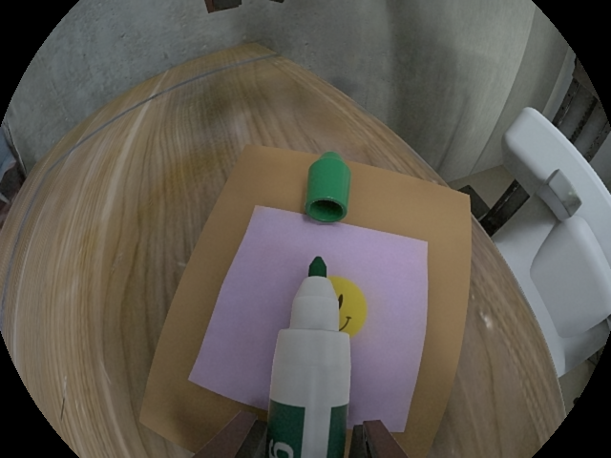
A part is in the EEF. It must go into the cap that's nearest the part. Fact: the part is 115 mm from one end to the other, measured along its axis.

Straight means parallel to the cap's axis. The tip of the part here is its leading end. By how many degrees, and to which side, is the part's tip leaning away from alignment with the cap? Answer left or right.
4 degrees, left
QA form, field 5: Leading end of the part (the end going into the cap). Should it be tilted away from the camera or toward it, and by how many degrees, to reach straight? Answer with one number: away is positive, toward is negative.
-3°
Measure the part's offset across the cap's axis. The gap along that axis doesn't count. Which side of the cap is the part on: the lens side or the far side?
the lens side
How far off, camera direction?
9.1 mm too close to the camera.
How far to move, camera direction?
9.1 mm away from the camera.
